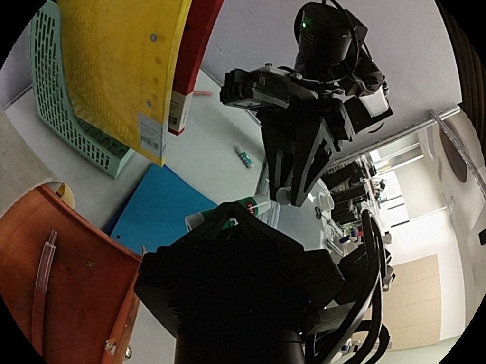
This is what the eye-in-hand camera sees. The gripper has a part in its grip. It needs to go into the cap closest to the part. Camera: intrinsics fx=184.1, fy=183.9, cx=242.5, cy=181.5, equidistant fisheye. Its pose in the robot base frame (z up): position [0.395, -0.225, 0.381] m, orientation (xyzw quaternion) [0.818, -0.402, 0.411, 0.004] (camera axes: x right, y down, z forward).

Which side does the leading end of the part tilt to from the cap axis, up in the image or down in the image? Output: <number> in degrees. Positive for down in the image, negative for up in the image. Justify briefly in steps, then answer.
Leading end at (265, 201)
50 mm back along its center line: (218, 218)
If it were straight, that would be at (223, 210)
The difference has a component of 7.3 px down in the image
At about 1.27 px/mm, that's 7.3 / 1.27 = 5.7 mm
Its rear end leans asin(5.7 / 50) = 7° that way, so its leading end points up in the image
Answer: -7
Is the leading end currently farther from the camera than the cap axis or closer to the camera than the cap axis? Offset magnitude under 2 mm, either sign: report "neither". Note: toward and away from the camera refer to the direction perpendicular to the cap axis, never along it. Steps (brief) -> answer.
Leading end at (265, 201), cap at (283, 197)
Gap along the axis ≈ 20.1 mm
Pushed straight in, it lands at (277, 199)
Its miss has a component of 6.2 px farther from the camera
Scale that way ≈ 0.8 px/mm
Offset = 6.2 / 0.8 = 7.8 mm
Answer: Farther
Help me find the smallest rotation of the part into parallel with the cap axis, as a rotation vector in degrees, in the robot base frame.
[10, 11, -5]
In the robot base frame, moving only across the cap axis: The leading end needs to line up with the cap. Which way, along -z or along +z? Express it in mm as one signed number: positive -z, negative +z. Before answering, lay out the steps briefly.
Move down in the image ≈ -0.7 mm, along [-0.66, -0.75, -0.09]
Move farther from the camera ≈ -7.8 mm, along [0.09, 0.04, -1.00]
z: -0.7 × -0.09 + -7.8 × -1.0 = 7.9 mm
Answer: -7.9
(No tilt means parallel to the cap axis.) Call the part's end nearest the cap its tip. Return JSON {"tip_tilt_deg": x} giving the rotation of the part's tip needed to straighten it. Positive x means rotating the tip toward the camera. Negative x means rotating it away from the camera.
{"tip_tilt_deg": -14}
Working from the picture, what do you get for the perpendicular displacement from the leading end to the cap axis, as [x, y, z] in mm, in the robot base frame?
[-0.3, 0.2, 7.8]
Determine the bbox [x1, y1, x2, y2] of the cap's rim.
[276, 188, 291, 205]
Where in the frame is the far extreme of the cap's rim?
(276, 198)
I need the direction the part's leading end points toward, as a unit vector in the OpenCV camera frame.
[0.83, -0.23, 0.51]
